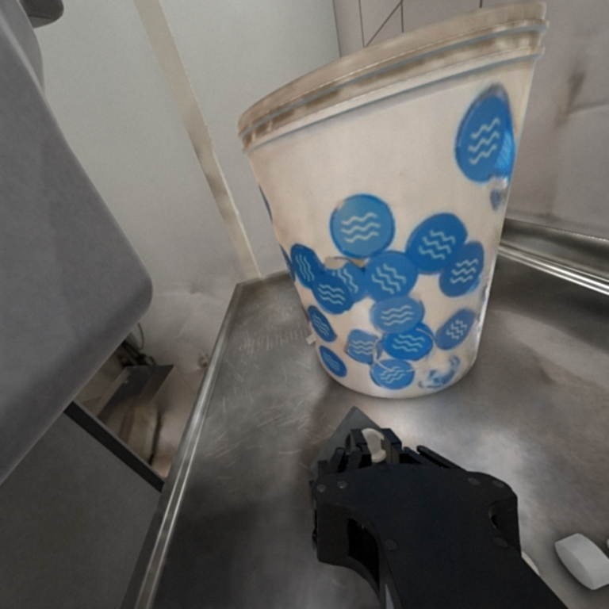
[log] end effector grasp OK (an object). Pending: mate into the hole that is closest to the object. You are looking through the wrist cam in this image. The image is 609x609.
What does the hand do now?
Shift the object 6.4 mm left and 4.2 mm down in the image. Then guide it straight in.

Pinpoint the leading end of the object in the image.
[369, 442]

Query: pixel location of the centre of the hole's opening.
[357, 444]

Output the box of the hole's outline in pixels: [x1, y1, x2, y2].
[344, 431, 369, 458]

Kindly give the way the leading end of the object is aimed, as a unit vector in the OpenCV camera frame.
[0.01, 0.35, 0.94]

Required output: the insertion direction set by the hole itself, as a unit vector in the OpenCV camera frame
[-0.01, 0.33, 0.95]

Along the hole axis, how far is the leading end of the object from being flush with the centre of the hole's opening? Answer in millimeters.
Hard to tell at this size: roughly 11 to 35 mm. A closer look would settle it.

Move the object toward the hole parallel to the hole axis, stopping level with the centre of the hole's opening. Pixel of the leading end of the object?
[364, 438]

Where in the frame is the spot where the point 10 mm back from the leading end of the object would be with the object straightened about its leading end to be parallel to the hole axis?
[373, 445]

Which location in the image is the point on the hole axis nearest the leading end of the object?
[361, 449]
